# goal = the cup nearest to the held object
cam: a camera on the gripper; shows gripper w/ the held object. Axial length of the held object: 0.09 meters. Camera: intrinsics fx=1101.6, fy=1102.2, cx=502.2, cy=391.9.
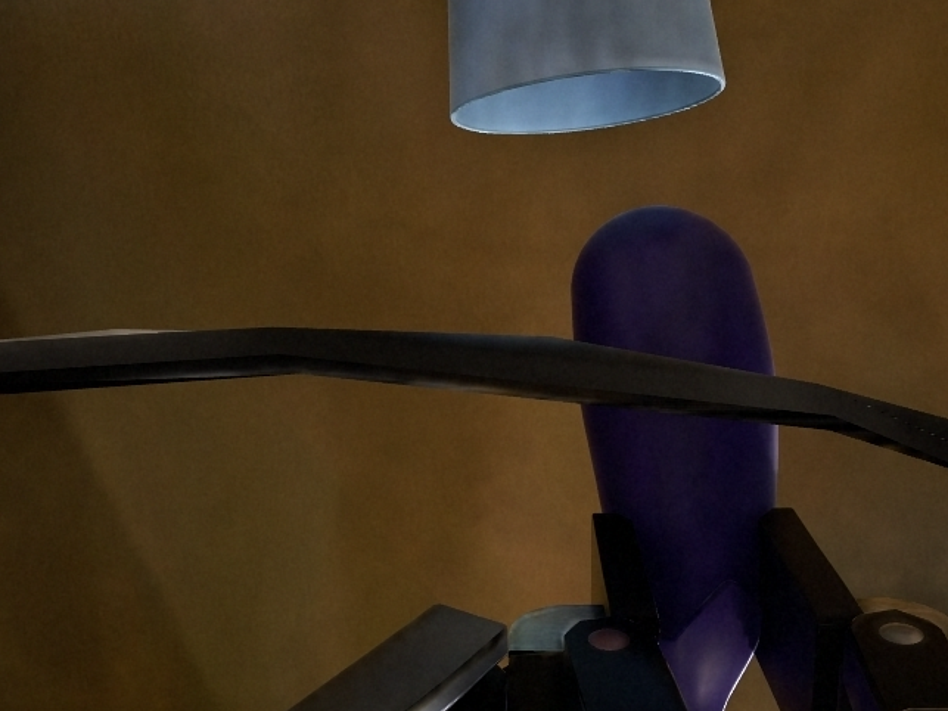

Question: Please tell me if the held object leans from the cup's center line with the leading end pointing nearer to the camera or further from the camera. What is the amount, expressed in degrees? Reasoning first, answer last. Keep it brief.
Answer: If it were straight, the held object would be seen about 85° from end-on
It's seen about 64° from end-on
Its tail end leans 85 - 64 = 21° nearer to the camera, so its leading end points further from the camera
Final answer: 21 deg further
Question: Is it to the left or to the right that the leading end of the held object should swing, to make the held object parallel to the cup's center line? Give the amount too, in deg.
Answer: 1 deg right
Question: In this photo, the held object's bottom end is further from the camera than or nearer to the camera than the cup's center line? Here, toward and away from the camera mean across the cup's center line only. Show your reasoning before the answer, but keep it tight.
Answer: Leading end at (649, 214), cup at (586, 105)
Gap along the axis ≈ 21.0 mm
Pushed straight in, it lands at (637, 89)
Its miss has a component of 9.3 px nearer to the camera
Scale that way ≈ 1.17 px/mm
Offset = 9.3 / 1.17 = 7.9 mm
Final answer: Nearer
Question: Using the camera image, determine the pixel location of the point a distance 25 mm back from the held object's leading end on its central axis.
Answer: (667, 352)
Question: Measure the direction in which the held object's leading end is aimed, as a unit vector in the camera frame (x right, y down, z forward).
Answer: [-0.08, -0.95, 0.30]
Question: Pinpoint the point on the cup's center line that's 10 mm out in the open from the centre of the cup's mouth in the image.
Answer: (592, 162)
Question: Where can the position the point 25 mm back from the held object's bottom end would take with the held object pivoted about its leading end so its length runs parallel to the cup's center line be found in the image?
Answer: (663, 360)
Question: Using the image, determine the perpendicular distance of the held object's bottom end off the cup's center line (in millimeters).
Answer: 11.9
